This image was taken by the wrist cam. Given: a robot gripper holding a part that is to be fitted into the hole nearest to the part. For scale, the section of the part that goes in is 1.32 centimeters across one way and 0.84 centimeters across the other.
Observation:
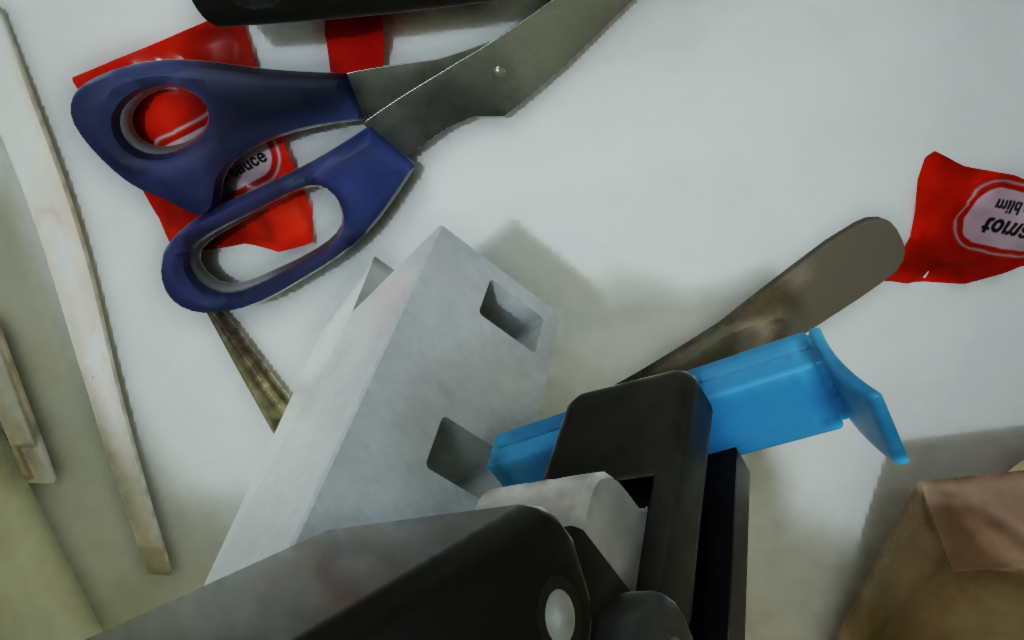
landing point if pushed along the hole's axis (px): (500, 478)
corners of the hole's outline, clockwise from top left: (442, 414), (509, 456), (496, 508), (424, 466)
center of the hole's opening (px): (469, 461)
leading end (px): (509, 474)

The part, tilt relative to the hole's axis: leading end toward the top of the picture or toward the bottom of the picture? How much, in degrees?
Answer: up, 8.4°

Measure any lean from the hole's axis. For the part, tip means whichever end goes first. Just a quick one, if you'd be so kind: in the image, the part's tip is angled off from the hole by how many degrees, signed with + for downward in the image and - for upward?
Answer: -8.4°
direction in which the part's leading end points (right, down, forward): [-0.83, 0.34, 0.44]

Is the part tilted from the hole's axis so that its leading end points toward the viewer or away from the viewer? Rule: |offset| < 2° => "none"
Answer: toward

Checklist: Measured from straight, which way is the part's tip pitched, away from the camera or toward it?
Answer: The tip is pitched 16.3° toward the camera.
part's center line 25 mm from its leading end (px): (636, 436)

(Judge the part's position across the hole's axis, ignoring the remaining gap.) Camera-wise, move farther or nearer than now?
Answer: Nearer

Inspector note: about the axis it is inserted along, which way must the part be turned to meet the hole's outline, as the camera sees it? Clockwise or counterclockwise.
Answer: counterclockwise
